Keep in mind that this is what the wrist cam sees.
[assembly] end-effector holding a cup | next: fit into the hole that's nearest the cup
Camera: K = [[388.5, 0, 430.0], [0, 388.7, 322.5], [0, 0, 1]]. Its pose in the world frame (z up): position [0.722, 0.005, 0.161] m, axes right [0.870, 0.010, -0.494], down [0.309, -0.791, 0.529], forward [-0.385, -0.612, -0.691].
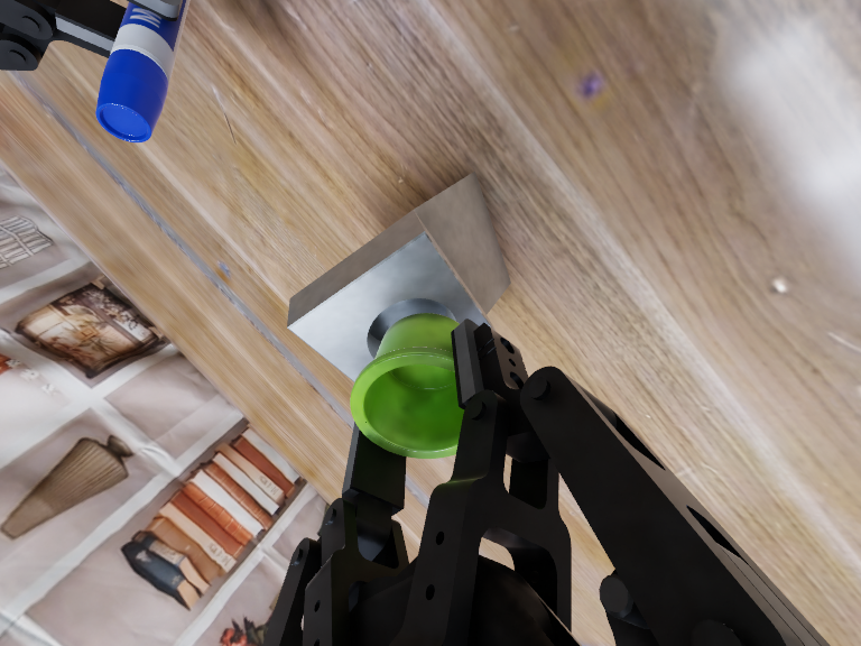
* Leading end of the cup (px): (427, 352)
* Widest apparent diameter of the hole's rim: 92 px
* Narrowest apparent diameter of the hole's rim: 70 px
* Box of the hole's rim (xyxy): [367, 298, 457, 371]
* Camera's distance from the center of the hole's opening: 18.6 cm
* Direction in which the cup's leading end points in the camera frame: [0.05, -0.54, 0.84]
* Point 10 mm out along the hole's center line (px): (417, 350)
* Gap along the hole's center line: 20 mm
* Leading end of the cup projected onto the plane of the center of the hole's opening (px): (418, 324)

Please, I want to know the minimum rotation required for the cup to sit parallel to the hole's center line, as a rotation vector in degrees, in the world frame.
[3, 16, -3]

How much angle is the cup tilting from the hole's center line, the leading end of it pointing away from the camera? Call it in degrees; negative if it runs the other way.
8

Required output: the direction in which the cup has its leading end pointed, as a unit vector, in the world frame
[-0.45, -0.09, -0.89]

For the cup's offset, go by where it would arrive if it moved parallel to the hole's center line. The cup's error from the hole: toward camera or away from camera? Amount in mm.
Toward camera, 6 mm.

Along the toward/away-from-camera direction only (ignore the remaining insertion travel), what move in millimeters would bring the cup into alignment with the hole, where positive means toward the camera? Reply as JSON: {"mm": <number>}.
{"mm": -6}

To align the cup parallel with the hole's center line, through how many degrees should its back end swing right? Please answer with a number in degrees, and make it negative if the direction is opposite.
14

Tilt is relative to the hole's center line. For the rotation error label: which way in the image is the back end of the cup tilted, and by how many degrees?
Left, 14°

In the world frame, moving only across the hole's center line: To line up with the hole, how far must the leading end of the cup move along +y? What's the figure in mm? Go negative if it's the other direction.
-7

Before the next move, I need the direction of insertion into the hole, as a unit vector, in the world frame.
[-0.68, -0.02, -0.74]
